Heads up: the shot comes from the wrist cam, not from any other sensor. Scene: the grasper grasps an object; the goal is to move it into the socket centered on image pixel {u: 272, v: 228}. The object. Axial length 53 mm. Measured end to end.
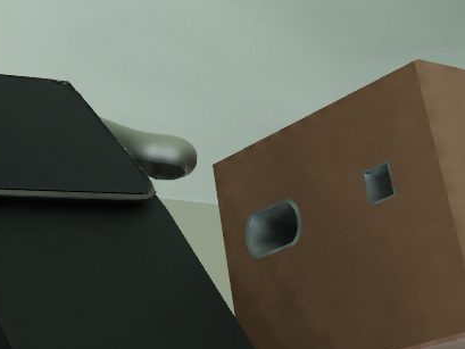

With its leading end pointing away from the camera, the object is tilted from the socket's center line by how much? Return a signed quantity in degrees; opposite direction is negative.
-1

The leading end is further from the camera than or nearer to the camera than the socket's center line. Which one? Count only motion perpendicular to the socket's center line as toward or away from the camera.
further

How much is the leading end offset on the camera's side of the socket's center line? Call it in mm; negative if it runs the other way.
-6.6

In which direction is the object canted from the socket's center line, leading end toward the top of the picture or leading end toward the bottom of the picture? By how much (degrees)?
down, 9°

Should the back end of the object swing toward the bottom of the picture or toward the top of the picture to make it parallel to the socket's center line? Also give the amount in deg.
down, 9°

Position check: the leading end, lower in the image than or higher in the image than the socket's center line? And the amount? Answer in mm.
higher, 6.3 mm

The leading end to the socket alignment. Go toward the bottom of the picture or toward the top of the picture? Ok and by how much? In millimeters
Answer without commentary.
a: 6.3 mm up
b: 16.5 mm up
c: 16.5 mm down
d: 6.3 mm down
d
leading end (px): [190, 166]
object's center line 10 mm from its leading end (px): [127, 143]
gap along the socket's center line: 8.6 mm
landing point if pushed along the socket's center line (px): [242, 174]
